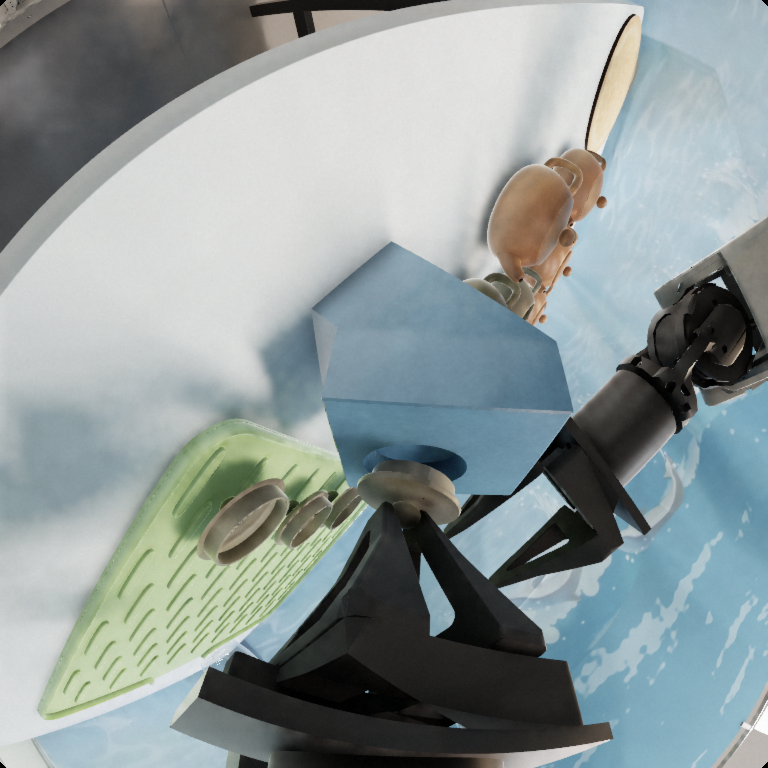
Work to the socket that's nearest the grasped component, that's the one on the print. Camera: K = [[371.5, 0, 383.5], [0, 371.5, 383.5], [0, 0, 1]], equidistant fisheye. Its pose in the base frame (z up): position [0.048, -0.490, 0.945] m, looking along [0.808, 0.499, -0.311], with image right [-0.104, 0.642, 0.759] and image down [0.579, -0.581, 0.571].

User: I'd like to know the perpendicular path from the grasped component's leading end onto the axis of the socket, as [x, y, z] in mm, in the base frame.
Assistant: [0.4, 0.2, 0.2]

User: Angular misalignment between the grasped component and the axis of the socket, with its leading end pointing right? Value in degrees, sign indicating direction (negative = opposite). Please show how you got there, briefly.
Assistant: Leading end at [413, 482]
20 mm back along its center line: [401, 524]
If it were straight, that would be at [410, 526]
The difference has a component of 9.9 px left
At about 2.48 px/mm, that's 9.9 / 2.48 = 4.0 mm
Its rear end leans asin(4.0 / 20) = 12° that way, so its leading end points right
=> 12

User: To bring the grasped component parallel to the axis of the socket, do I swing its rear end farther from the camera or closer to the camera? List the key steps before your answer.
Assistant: If it were straight, the grasped component would be seen about 69° from end-on
It's seen about 64° from end-on
Its rear end leans 69 - 64 = 5° closer to the camera, so its leading end points farther from the camera
=> Farther

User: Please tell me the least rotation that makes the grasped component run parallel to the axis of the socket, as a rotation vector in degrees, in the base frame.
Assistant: [-12, 2, 3]

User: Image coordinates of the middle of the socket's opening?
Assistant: [415, 467]

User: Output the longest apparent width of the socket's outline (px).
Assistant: 104 px

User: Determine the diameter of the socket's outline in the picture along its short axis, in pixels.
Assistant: 42 px

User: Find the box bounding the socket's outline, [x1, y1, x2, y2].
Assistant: [363, 444, 467, 486]

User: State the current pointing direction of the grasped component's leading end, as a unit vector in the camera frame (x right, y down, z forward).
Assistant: [0.29, -0.72, 0.63]

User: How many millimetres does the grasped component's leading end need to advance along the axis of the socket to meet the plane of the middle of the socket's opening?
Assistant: 6.9 mm

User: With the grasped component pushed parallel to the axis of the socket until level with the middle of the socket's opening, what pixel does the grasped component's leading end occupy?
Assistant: [414, 467]

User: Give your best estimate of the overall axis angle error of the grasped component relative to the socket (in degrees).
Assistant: 13°
